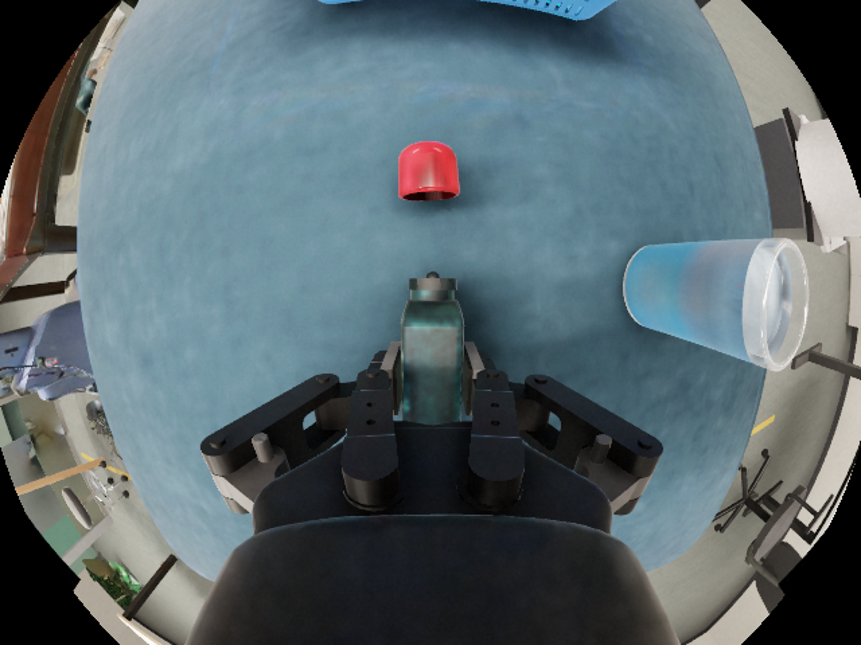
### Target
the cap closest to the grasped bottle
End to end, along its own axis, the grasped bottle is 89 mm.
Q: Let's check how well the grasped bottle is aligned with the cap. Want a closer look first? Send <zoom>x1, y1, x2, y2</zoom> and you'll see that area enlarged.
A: <zoom>240, 130, 570, 460</zoom>
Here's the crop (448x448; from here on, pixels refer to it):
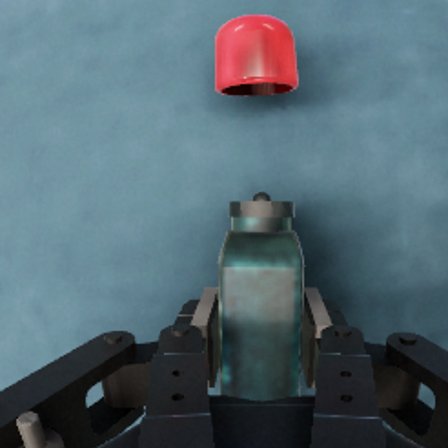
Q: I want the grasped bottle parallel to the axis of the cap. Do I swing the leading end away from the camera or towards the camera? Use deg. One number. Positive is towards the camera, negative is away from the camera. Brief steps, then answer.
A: If it were straight, the grasped bottle would be seen about 94° from end-on
It's seen about 87° from end-on
Its back end leans 94 - 87 = 7° towards the camera, so its leading end points away from the camera
So: +7
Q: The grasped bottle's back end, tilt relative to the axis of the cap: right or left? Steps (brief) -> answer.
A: Leading end at [261, 191]
50 mm back along its center line: [260, 329]
If it were straight, that would be at [268, 324]
The difference has a component of 7.3 px left
At about 2.68 px/mm, that's 7.3 / 2.68 = 2.7 mm
Its back end leans asin(2.7 / 50) = 3° that way, so its leading end points right
So: Left
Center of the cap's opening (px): [257, 89]
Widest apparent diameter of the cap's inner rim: 71 px
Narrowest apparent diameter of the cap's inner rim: 12 px
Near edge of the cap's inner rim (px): [256, 82]
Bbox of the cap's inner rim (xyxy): [221, 82, 292, 95]
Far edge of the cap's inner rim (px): [257, 95]
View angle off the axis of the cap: 80°
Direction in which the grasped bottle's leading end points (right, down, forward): [0.01, -0.99, -0.11]
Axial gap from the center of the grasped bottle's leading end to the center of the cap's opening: 35.6 mm
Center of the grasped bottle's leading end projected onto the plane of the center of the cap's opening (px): [256, 91]
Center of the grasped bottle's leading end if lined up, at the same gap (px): [262, 191]
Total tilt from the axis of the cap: 7°
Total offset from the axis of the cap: 3.1 mm
